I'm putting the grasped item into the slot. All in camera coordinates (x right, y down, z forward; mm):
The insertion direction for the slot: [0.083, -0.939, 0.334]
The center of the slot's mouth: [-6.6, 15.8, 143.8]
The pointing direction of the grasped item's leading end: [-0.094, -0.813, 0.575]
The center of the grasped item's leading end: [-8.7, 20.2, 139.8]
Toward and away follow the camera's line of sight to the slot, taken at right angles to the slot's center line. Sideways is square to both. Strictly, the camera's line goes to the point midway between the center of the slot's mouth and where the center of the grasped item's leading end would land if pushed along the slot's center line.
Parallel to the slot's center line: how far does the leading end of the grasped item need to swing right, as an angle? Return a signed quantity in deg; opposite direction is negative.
+9

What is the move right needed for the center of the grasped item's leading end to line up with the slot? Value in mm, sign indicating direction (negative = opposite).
+1.8

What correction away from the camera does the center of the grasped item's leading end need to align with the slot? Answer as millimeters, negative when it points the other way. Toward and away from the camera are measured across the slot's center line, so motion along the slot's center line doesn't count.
+2.2

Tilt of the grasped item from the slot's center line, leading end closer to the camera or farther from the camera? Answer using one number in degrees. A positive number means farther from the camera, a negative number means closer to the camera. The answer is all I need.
+17
